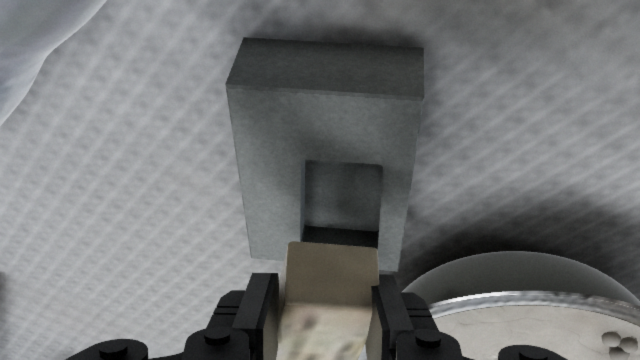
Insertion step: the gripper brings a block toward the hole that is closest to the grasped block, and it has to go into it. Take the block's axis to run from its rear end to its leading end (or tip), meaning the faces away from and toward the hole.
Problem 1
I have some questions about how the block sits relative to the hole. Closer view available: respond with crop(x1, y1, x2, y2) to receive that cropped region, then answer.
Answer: crop(190, 100, 450, 360)
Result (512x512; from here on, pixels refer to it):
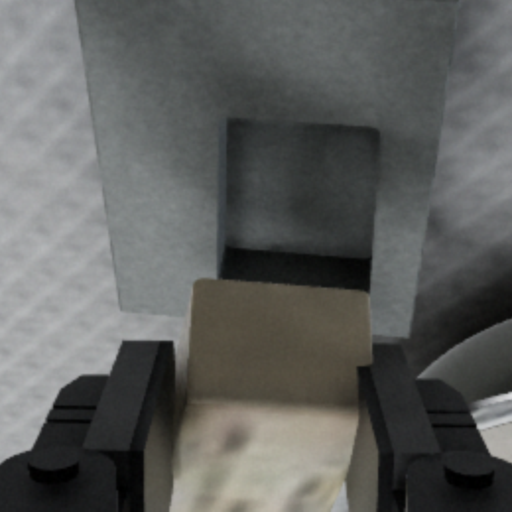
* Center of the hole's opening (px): (294, 218)
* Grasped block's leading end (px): (260, 355)
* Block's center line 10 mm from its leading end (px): (258, 419)
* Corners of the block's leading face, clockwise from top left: (184, 273), (378, 289), (321, 421), (162, 409)
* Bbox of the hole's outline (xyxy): [209, 115, 386, 306]
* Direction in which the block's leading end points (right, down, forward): [0.02, -0.80, 0.60]
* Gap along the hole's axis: 27.3 mm
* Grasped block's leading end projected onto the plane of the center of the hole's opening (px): (279, 216)
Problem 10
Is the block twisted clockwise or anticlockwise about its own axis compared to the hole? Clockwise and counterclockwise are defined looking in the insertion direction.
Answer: Clockwise
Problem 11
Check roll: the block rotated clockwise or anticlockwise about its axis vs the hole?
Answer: Clockwise
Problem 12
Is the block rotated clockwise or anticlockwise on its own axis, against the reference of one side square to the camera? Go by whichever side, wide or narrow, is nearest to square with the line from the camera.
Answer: Clockwise
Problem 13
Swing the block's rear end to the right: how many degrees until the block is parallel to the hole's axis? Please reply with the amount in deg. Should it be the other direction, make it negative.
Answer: -5.9
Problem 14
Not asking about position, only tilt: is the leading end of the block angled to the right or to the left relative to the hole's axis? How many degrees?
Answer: Left, 5.9 deg
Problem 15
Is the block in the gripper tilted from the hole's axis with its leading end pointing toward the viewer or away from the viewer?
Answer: Toward
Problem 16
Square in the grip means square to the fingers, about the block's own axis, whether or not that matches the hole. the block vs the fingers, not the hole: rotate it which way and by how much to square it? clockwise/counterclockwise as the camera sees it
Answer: counterclockwise, 7.2°
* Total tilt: 9.5 deg
